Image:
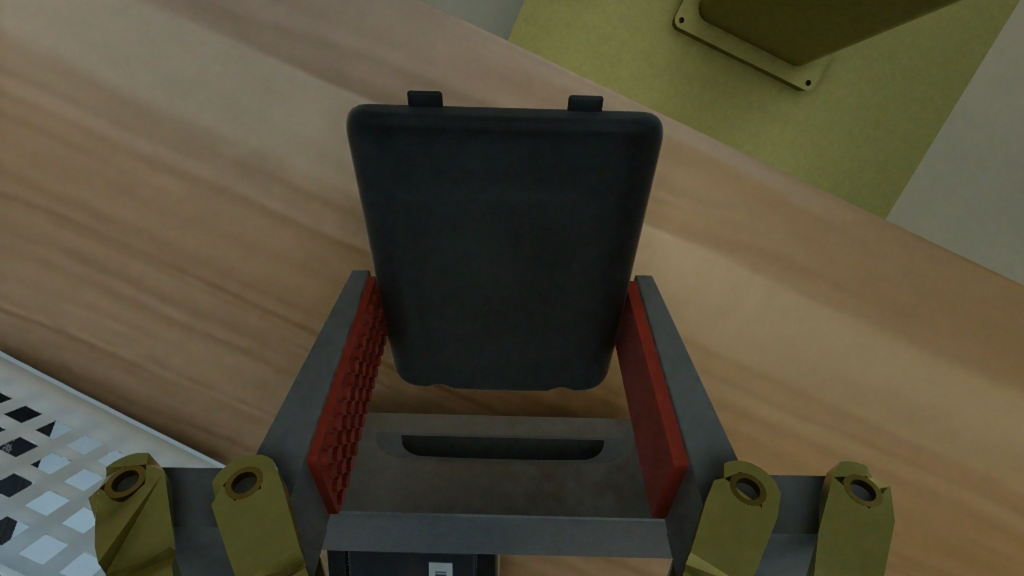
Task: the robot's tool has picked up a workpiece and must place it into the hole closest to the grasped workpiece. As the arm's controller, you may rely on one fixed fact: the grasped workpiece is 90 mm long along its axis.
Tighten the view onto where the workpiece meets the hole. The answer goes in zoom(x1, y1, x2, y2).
zoom(180, 0, 750, 570)
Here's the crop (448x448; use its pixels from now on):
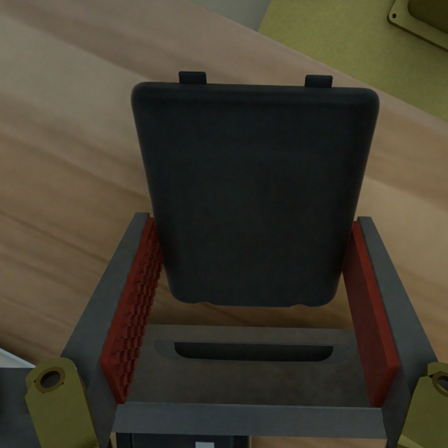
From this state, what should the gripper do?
Swing the workpiece's rear end 3.2° away from the camera, pivoting on its leading end. Shift the workpiece 1 mm right and 8 mm toward the camera. Then slide it straight in.
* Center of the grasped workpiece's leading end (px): (252, 302)
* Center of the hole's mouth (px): (253, 352)
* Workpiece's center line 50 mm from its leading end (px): (253, 204)
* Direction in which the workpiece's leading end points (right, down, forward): [-0.02, 0.74, 0.67]
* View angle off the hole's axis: 34.0°
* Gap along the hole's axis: 22 mm
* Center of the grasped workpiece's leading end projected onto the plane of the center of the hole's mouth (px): (251, 336)
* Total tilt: 3.2°
